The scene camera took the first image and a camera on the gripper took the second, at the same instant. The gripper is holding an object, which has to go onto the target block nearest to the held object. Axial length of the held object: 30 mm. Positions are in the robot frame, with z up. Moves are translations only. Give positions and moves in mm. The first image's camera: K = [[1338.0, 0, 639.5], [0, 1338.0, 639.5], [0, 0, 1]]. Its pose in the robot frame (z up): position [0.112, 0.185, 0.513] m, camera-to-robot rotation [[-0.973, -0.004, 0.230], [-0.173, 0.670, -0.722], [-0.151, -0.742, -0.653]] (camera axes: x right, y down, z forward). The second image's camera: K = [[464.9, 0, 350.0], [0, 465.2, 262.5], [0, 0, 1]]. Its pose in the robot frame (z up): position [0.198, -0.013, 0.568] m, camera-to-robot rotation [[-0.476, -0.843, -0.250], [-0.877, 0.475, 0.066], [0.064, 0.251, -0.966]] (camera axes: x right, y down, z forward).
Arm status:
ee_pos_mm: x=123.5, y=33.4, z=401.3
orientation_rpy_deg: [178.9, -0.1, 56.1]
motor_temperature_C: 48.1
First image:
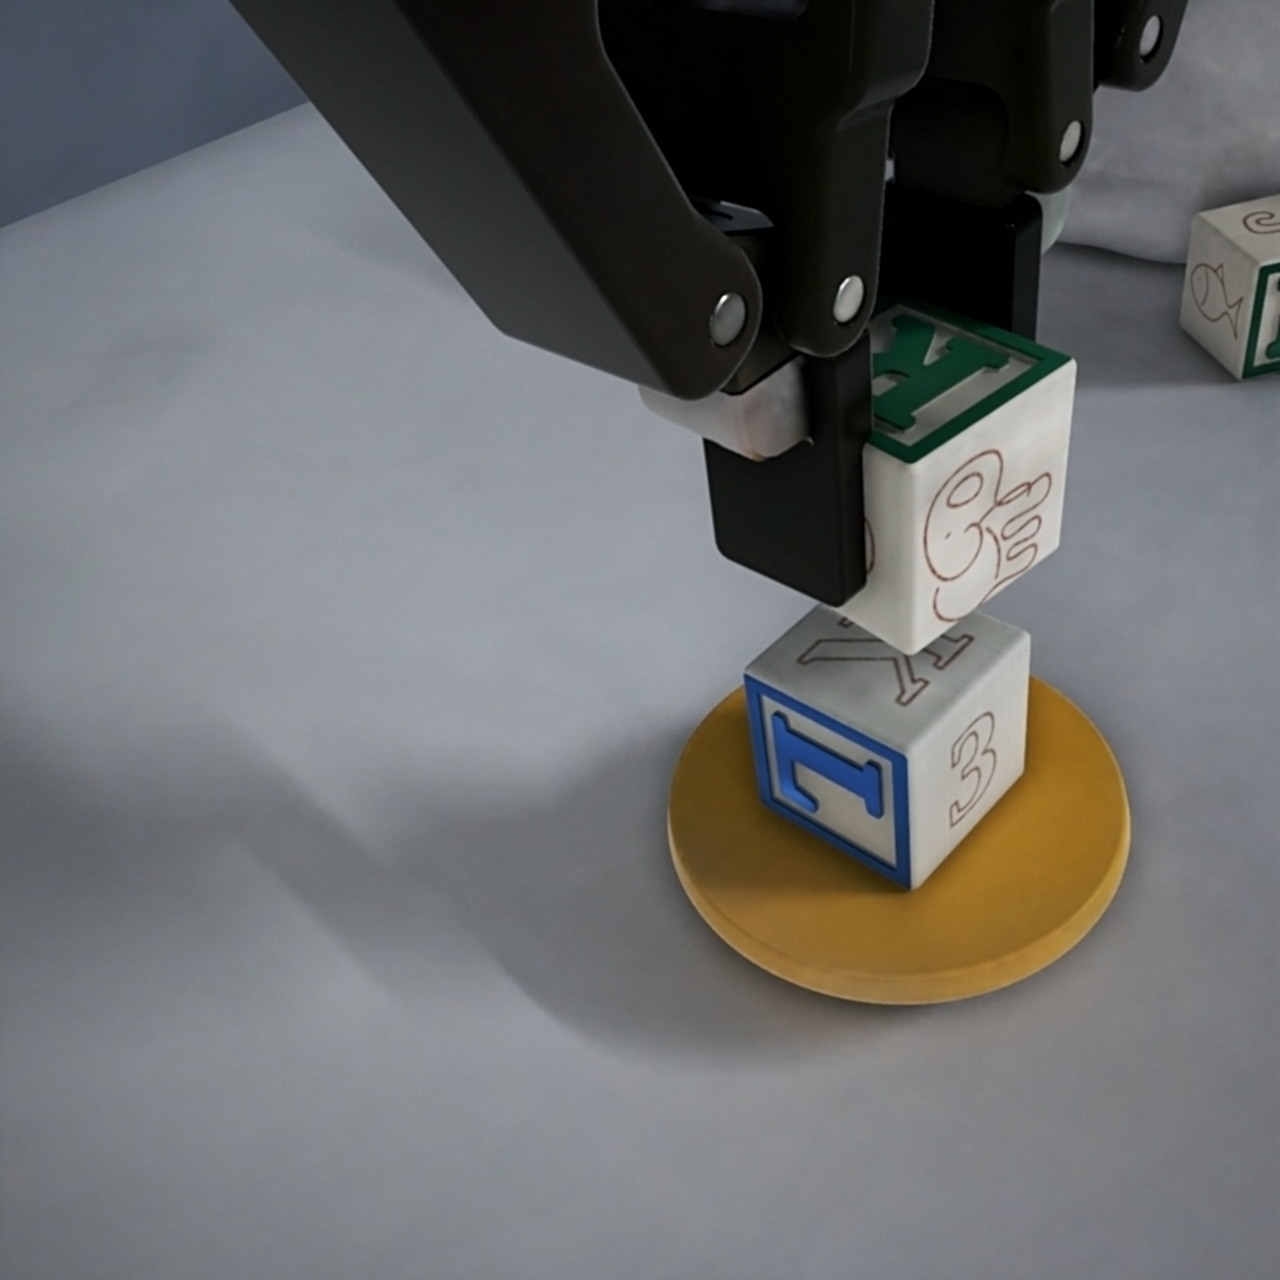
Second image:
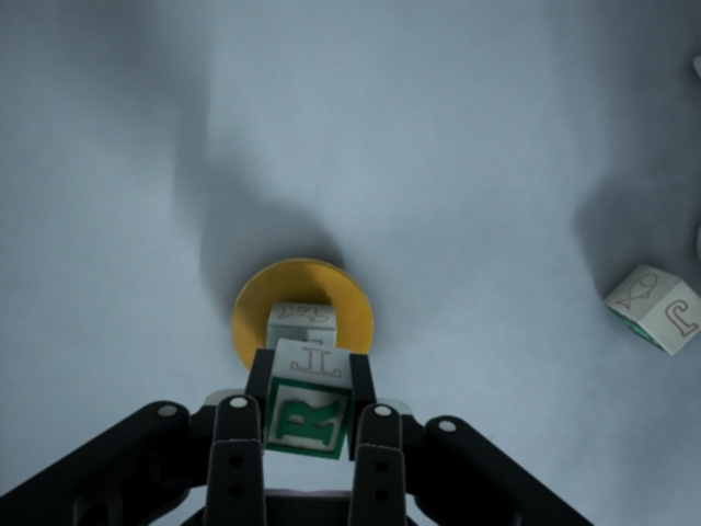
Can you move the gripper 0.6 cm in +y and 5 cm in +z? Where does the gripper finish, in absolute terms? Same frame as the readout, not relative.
x=123.5, y=39.4, z=451.3

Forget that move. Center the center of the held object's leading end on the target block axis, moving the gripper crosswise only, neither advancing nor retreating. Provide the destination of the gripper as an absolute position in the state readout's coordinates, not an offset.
x=126.3, y=36.9, z=401.3
